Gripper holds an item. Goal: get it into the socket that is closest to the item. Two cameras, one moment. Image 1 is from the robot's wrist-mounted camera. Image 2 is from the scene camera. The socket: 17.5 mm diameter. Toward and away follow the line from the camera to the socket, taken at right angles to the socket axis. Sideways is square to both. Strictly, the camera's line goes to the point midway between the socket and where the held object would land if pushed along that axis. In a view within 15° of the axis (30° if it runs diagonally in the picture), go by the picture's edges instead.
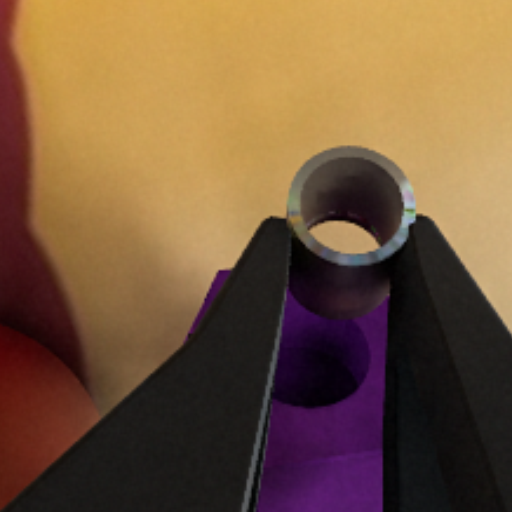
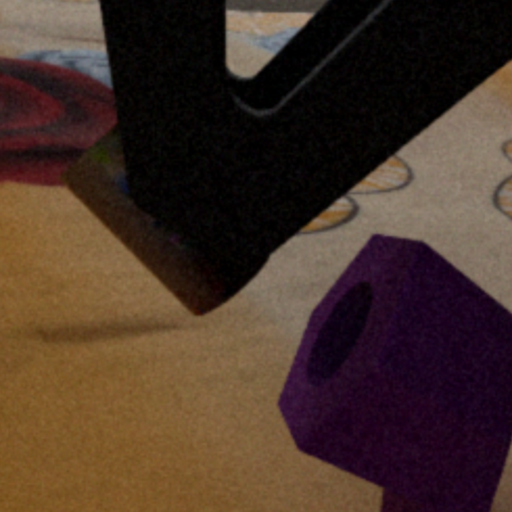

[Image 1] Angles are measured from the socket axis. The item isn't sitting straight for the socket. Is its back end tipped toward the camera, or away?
Toward
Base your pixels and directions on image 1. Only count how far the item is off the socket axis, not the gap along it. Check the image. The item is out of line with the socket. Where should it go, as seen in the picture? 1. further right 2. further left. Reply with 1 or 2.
2
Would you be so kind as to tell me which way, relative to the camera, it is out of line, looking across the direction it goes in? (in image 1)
Away from the camera
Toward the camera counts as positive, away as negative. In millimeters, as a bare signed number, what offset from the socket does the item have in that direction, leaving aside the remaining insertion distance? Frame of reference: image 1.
-2.4
